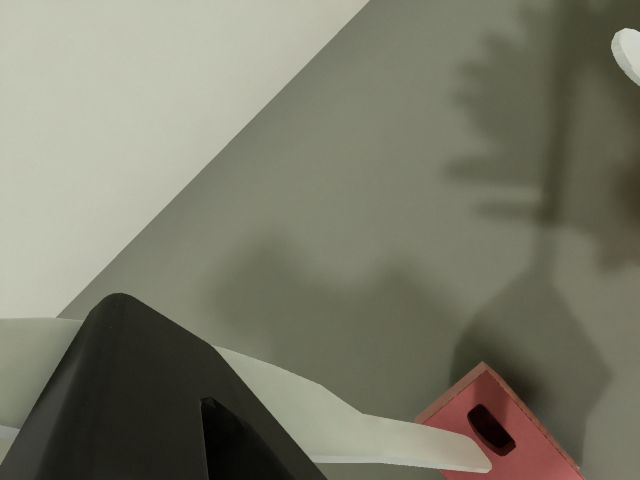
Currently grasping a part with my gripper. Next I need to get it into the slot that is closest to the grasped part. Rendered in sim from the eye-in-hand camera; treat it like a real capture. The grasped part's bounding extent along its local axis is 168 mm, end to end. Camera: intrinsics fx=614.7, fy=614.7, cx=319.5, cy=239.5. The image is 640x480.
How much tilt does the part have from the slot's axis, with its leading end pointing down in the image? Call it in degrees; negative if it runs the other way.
14
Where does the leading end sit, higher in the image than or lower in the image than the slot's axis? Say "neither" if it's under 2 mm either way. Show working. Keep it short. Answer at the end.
Leading end at (480, 454), slot at (489, 431)
Gap along the axis ≈ 6.2 mm
Pushed straight in, it lands at (479, 449)
Its miss has a component of 18.5 px down in the image
Scale that way ≈ 3.42 px/mm
Offset = 18.5 / 3.42 = 5.4 mm
=> lower
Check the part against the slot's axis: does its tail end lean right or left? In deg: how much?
13 degrees left
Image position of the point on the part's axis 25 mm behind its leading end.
(459, 451)
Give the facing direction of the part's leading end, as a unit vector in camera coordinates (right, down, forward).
[0.43, 0.33, 0.84]
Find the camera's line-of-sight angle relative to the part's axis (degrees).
12
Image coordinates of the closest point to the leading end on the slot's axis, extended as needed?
(490, 436)
